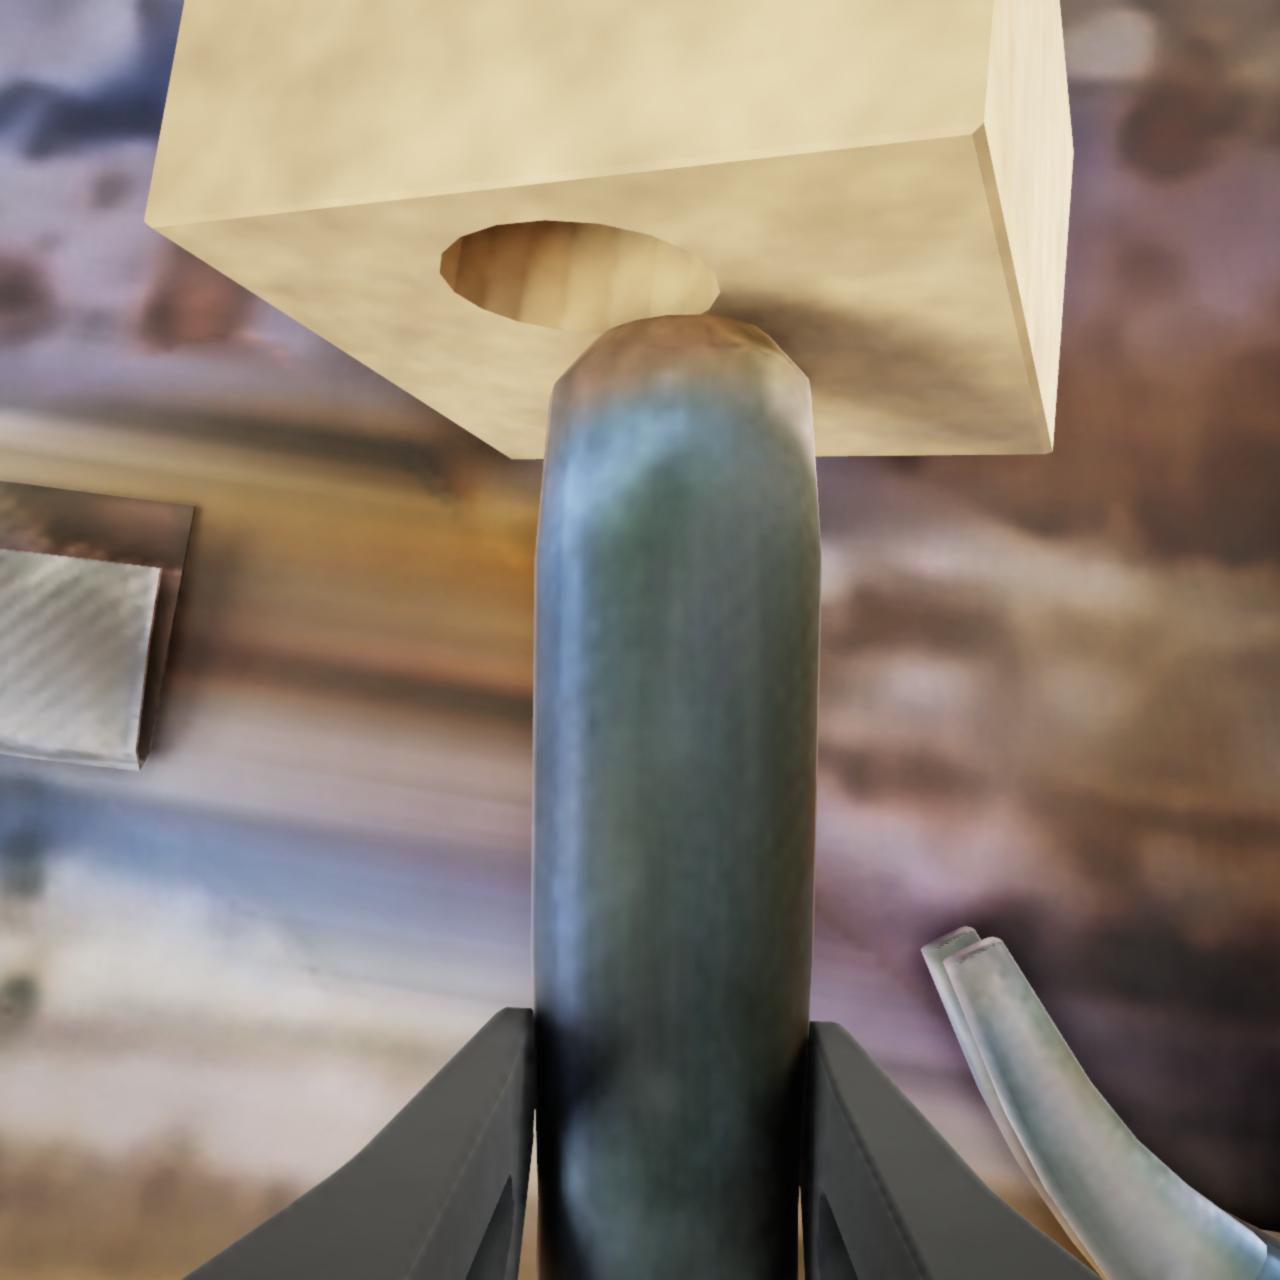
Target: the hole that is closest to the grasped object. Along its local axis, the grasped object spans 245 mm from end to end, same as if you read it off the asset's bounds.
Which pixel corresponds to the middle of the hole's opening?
(578, 282)
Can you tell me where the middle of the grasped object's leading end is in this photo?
(679, 349)
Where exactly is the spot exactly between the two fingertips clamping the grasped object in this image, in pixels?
(668, 1067)
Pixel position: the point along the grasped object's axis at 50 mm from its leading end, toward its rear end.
(672, 846)
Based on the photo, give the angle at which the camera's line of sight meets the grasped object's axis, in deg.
67 degrees
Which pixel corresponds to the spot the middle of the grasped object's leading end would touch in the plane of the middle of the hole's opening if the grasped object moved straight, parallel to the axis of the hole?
(685, 294)
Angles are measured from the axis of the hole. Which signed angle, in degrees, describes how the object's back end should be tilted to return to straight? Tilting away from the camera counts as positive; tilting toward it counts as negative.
+2°
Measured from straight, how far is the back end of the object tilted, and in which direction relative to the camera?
2°, toward the camera
